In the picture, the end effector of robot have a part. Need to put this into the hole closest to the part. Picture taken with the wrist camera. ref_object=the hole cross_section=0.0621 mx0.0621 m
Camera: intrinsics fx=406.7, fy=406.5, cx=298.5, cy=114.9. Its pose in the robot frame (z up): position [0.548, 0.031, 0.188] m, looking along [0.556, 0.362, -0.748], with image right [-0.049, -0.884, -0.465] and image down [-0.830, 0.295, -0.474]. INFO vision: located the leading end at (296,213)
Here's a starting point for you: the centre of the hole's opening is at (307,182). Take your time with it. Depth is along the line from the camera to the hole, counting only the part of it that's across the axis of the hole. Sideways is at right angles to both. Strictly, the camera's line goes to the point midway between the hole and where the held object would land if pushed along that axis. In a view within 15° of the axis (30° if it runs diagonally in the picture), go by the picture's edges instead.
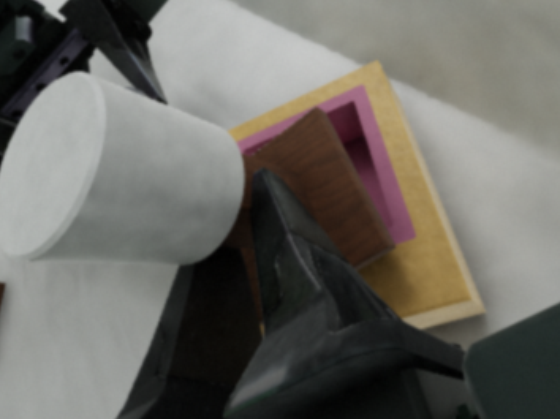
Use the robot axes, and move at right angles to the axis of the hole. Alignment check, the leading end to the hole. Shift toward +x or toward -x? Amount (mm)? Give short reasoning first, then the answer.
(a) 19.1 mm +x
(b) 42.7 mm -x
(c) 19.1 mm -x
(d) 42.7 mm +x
Move toward the bottom of the picture ≈ -13.0 mm, along [-0.73, 0.69, 0.00]
Move away from the viewer ≈ 13.9 mm, along [0.69, 0.73, 0.00]
x: -13.0 × -0.73 + 13.9 × 0.69 = 19.1 mm
Final answer: a
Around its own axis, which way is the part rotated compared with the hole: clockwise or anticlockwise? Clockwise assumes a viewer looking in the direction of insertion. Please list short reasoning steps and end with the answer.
Across its leading end, its midline runs from (271,151) to (327,288)
Matched to the hole, that would run from (280,146) to (315,293)
So it's rolled about 9° anticlockwise
Final answer: Anticlockwise
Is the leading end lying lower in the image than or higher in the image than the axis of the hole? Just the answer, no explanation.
Lower
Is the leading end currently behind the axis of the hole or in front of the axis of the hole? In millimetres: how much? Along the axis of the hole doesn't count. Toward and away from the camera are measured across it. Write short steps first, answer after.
Leading end at (296,213), hole at (307,182)
Gap along the axis ≈ 14.3 mm
Pushed straight in, it lands at (312,223)
Its miss has a component of 27.4 px toward the viewer
Scale that way ≈ 1.97 px/mm
Offset = 27.4 / 1.97 = 13.9 mm
Final answer: 13.9 mm in front
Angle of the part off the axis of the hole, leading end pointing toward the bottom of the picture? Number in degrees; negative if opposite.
-11
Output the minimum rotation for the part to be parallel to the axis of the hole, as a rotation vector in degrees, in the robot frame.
[6, 9, 0]
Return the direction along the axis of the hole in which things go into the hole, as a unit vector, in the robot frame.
[0.00, 0.00, -1.00]
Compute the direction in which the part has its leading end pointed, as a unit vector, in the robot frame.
[0.15, -0.11, -0.98]
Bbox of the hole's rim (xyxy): [243, 100, 393, 273]
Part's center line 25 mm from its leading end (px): (256,204)
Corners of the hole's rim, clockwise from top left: (243,149), (353,100), (393,225), (255,273)
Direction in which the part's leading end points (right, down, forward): [0.55, 0.31, 0.78]
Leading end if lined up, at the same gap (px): (291,170)
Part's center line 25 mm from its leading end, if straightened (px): (262,191)
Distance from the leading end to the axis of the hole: 19.0 mm
